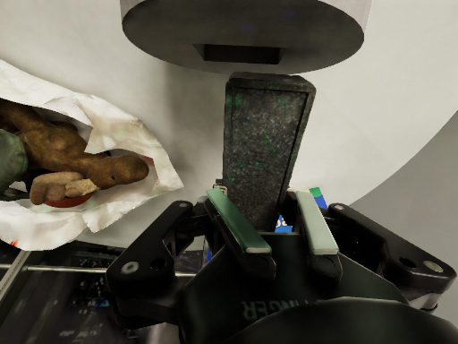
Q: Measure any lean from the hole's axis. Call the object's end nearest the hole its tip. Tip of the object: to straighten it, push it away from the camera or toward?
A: Away
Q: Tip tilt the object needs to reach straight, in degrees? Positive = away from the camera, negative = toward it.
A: +18°
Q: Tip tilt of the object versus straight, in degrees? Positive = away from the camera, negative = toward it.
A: -18°
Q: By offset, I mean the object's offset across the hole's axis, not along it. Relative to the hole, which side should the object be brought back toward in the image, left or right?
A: Left
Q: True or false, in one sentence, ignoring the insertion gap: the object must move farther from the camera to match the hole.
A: True, it must move farther from the camera.
